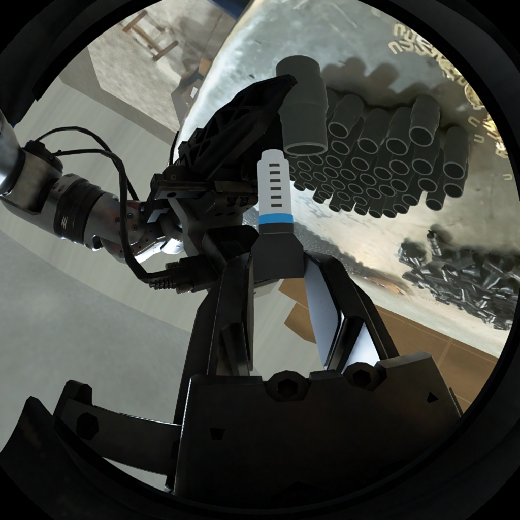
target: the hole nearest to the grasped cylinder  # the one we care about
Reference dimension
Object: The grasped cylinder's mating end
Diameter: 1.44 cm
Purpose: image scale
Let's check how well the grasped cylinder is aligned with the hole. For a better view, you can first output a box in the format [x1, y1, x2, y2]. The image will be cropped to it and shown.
[180, 80, 360, 260]
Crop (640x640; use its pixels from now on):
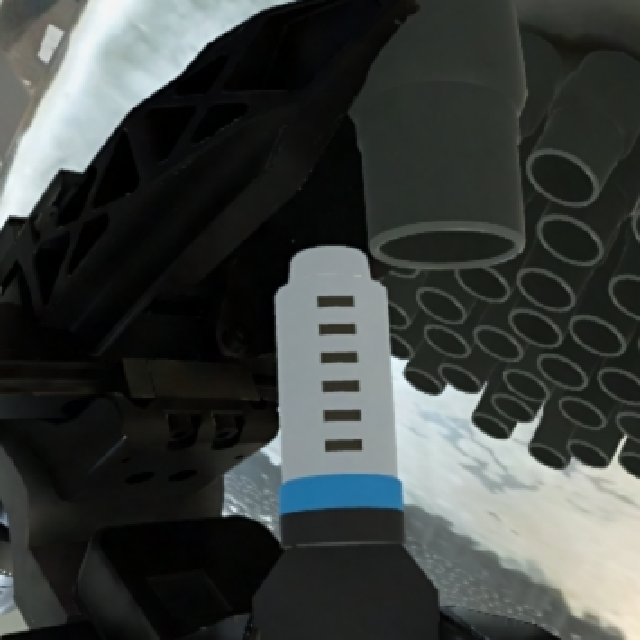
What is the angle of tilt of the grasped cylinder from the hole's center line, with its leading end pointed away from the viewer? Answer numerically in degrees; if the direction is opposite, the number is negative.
+7
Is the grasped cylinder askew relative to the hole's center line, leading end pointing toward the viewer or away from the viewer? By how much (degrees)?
away, 7 degrees
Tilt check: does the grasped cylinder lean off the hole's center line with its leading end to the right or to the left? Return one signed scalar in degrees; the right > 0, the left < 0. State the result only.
-1
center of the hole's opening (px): (447, 250)
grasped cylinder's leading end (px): (329, 260)
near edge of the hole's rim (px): (451, 229)
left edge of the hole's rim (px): (378, 252)
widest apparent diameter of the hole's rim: 137 px
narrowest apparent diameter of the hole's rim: 39 px
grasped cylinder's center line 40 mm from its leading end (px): (344, 561)
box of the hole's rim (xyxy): [378, 229, 515, 268]
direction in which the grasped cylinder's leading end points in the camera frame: [-0.04, -1.00, -0.05]
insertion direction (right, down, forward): [-0.04, -0.98, -0.18]
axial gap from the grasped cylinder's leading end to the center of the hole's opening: 1 mm
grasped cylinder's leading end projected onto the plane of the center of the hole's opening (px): (328, 251)
